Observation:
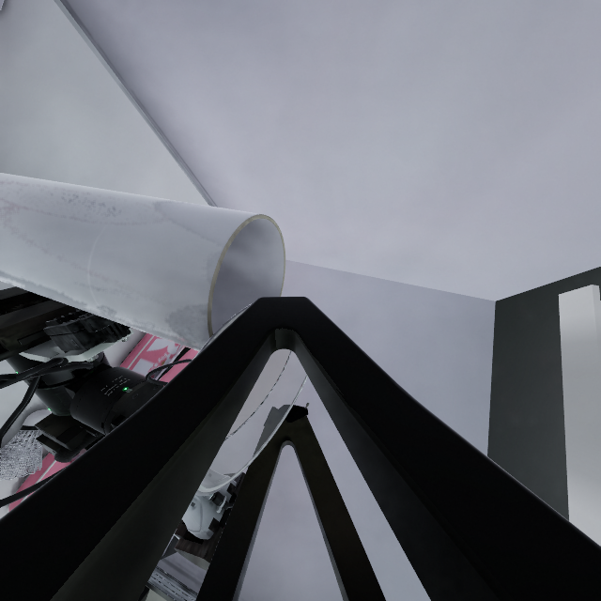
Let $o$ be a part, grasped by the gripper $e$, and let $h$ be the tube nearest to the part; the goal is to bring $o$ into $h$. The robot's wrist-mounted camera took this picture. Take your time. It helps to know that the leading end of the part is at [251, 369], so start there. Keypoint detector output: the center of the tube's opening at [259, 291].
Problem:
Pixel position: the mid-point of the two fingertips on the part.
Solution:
[286, 371]

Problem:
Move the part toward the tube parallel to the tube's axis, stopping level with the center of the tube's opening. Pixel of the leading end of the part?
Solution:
[229, 361]

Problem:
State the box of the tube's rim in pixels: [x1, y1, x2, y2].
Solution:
[211, 219, 284, 359]

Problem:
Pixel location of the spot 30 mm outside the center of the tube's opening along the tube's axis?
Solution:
[322, 307]

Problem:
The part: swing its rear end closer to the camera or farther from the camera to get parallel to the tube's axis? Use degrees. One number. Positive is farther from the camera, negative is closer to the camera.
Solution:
10

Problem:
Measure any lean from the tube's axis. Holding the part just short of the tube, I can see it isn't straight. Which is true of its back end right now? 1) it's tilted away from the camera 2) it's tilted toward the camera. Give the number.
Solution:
2

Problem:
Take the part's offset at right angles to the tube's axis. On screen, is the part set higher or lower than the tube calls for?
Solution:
lower

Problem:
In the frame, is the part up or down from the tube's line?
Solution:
It's down from the line in the frame.

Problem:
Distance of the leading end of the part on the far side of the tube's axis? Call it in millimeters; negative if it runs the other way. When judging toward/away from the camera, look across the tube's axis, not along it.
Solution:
-4.8

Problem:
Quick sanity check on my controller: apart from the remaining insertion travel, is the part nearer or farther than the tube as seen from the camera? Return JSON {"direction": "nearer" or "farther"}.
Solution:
{"direction": "nearer"}

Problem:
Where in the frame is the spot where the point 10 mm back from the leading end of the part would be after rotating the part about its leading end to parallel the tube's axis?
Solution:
[275, 378]

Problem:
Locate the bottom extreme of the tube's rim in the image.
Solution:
[235, 359]

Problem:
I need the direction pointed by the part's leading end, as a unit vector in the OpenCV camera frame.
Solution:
[-0.83, -0.36, 0.42]

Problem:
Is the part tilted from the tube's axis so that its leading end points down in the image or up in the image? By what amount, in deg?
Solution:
Up, 11 deg

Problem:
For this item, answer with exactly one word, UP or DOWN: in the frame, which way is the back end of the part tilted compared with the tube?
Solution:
DOWN
